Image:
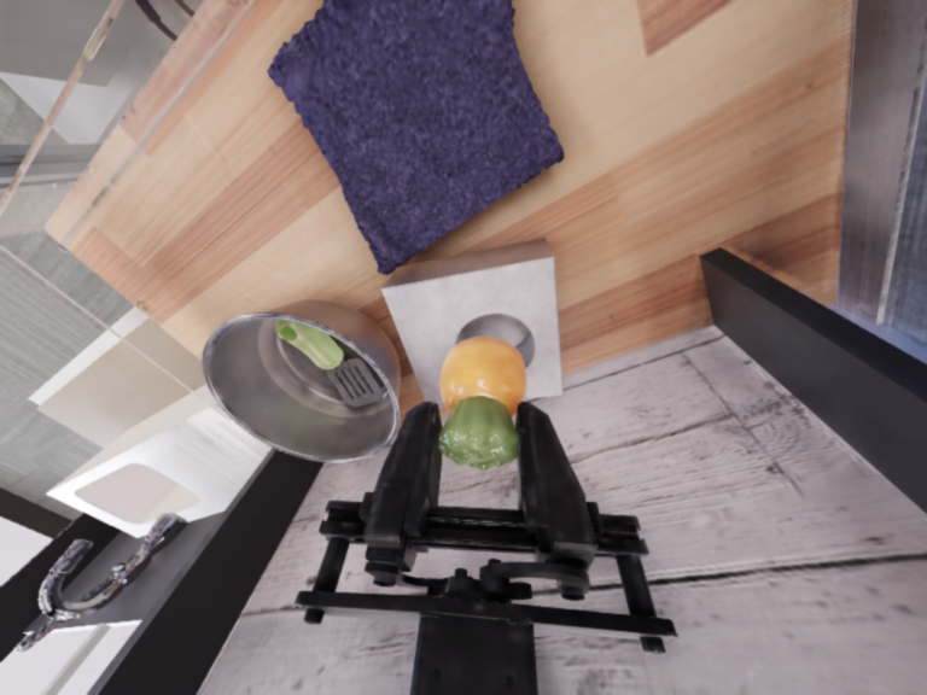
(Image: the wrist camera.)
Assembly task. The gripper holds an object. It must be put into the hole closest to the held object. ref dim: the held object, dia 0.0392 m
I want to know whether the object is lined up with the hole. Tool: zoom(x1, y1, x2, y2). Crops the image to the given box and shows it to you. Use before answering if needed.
zoom(360, 240, 660, 540)
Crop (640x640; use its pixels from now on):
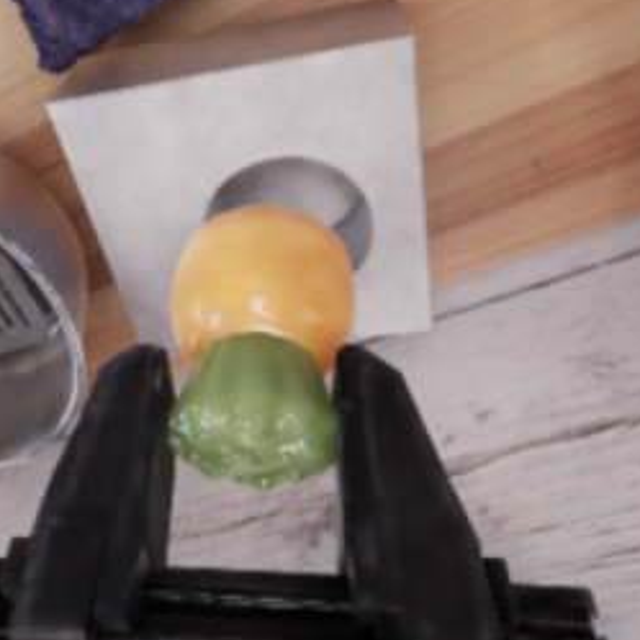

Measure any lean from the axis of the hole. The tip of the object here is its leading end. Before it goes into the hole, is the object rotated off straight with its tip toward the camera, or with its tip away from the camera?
It's rotated with its tip toward the camera.

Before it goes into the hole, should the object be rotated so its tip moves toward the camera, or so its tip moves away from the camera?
It should be rotated so its tip moves away from the camera.

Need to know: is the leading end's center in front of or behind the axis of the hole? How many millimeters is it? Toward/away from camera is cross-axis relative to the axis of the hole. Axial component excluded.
In front, 6.1 mm

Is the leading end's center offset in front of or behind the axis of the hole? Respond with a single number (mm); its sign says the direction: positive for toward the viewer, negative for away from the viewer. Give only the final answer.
6.1

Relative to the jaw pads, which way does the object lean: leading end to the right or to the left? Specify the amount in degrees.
Right, 1°

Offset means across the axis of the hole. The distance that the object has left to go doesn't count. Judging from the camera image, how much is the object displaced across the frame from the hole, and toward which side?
4.8 mm toward the left

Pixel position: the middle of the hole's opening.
(286, 233)

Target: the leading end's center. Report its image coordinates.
(265, 260)

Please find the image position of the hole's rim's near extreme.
(291, 156)

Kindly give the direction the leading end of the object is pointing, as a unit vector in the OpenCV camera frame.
[0.09, -0.69, 0.72]

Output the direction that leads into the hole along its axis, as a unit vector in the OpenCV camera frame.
[0.10, -0.56, 0.82]

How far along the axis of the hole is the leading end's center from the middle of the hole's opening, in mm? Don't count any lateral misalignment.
20.4 mm

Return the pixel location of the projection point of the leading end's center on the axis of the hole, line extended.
(285, 283)

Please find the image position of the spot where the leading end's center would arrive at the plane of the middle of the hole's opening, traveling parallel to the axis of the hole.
(269, 212)
